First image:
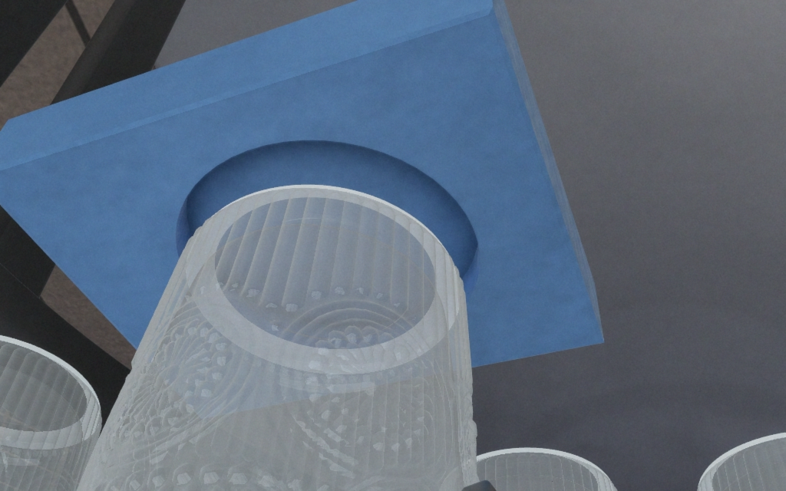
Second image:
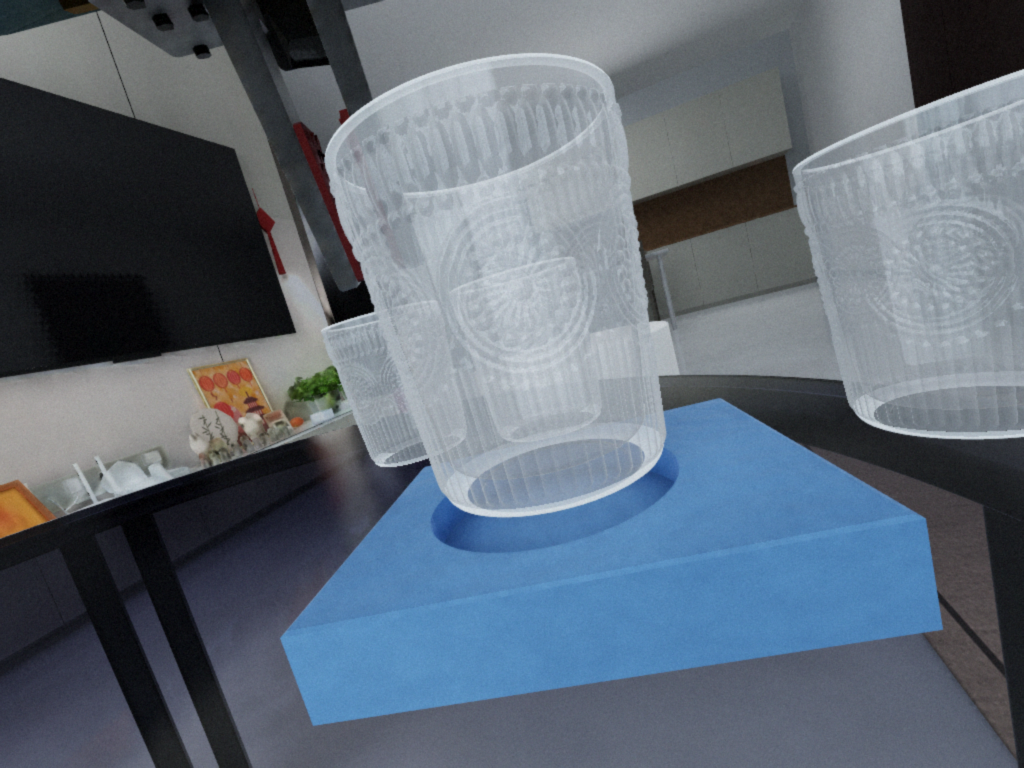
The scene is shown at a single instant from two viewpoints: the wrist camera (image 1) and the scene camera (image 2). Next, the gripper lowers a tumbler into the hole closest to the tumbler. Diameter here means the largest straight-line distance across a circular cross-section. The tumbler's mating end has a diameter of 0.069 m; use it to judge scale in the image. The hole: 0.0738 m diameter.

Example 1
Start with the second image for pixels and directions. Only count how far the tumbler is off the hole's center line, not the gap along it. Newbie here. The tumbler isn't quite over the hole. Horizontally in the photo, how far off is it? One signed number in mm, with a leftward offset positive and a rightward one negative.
-2 mm
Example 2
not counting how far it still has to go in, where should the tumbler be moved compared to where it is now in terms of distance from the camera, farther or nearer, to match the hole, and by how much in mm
nearer, 3 mm
